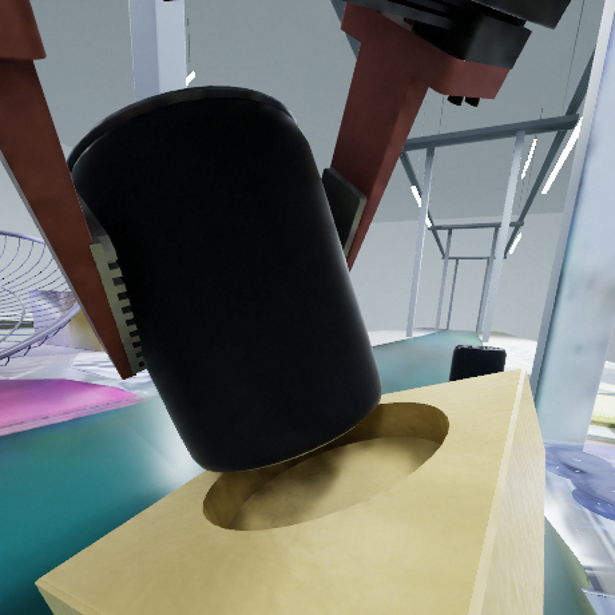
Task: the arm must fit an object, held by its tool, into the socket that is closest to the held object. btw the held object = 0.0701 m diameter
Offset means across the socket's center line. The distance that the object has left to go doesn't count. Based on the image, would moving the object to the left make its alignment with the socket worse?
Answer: Yes
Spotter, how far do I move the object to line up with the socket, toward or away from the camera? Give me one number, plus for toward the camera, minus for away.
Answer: +25.4 mm
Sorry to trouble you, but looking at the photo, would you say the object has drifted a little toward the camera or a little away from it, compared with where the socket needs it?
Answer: away
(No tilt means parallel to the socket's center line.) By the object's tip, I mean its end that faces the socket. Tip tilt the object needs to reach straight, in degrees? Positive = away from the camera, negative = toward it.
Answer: -4°
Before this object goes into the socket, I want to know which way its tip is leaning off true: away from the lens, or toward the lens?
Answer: Away from the lens
